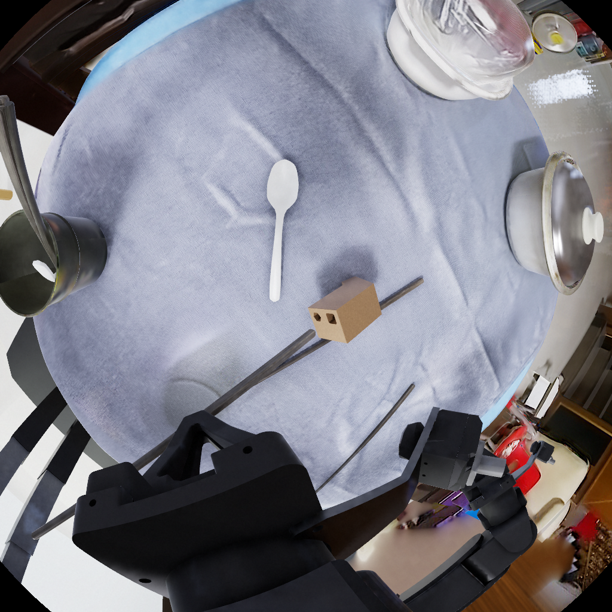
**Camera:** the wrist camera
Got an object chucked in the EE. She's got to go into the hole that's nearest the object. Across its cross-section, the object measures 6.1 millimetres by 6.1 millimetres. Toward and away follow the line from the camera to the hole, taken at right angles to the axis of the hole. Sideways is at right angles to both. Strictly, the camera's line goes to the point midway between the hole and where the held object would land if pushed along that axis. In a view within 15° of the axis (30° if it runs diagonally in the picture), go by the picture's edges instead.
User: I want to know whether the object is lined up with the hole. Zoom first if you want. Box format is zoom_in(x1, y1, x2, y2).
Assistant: zoom_in(270, 270, 370, 370)
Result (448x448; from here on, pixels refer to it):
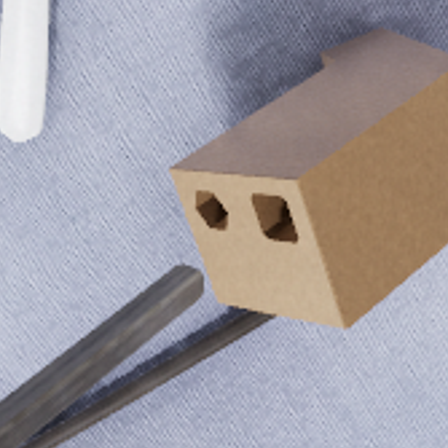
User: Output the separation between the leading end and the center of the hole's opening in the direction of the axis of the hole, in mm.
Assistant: 27 mm
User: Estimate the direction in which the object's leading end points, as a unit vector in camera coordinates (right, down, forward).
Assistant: [0.59, -0.40, 0.70]
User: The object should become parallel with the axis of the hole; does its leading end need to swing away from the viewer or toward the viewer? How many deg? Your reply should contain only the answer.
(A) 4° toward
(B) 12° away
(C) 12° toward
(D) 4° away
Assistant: C
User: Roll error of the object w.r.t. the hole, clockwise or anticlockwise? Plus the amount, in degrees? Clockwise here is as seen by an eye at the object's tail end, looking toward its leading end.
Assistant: Hard to tell from this view: somewhere between 47° clockwise and 11° clockwise. I'd look again from closer, or from another side.
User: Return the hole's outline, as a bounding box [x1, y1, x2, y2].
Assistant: [248, 192, 301, 244]
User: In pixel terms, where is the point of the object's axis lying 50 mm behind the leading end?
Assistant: [13, 420]
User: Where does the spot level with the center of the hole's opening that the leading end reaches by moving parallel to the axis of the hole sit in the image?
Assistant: [290, 207]
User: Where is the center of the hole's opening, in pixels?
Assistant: [274, 218]
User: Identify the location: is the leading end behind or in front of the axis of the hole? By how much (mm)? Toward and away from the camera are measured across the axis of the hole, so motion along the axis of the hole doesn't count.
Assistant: in front, 7 mm
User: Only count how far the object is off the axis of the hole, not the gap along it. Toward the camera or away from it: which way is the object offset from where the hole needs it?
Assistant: Toward
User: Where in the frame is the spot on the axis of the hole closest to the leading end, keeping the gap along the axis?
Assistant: [179, 286]
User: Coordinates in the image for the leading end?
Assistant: [194, 276]
